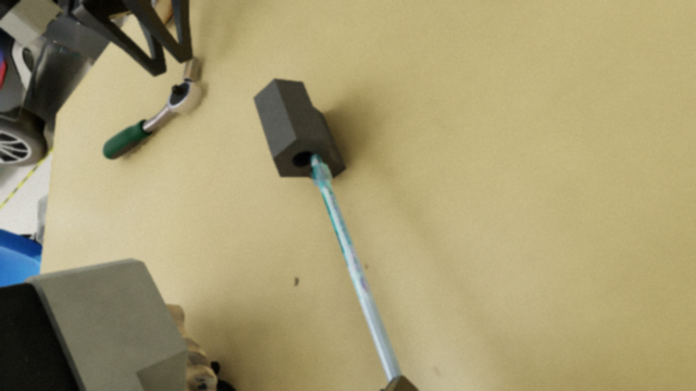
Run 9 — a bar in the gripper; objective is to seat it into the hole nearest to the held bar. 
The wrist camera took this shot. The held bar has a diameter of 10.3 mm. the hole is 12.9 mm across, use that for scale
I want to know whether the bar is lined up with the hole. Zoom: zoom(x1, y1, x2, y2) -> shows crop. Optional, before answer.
zoom(260, 100, 370, 210)
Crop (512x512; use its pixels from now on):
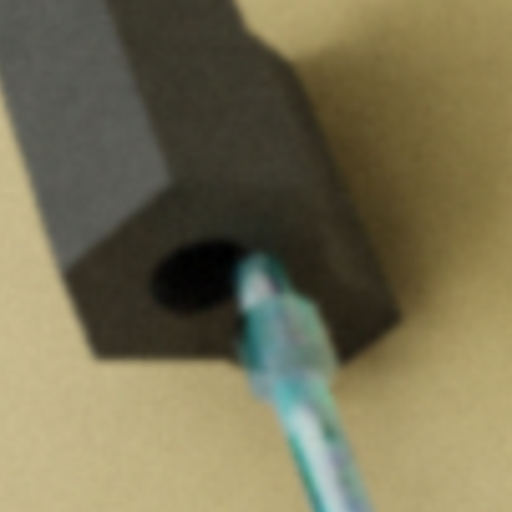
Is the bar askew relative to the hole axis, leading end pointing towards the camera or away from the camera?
Away
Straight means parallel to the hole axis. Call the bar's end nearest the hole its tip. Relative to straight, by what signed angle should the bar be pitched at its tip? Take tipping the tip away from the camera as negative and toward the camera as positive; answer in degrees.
+5°
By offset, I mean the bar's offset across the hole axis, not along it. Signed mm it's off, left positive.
-6.2 mm
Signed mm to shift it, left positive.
6.2 mm
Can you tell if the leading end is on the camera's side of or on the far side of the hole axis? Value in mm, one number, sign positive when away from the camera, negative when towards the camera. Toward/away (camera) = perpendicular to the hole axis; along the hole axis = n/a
-0.3
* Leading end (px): (254,268)
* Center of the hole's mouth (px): (201,277)
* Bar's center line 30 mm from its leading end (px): (322,453)
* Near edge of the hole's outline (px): (189,244)
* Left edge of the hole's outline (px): (150,295)
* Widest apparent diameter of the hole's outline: 108 px
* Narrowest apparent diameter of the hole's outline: 68 px
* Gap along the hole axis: 1.8 mm
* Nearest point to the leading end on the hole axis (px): (206,288)
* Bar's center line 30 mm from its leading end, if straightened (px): (331,466)
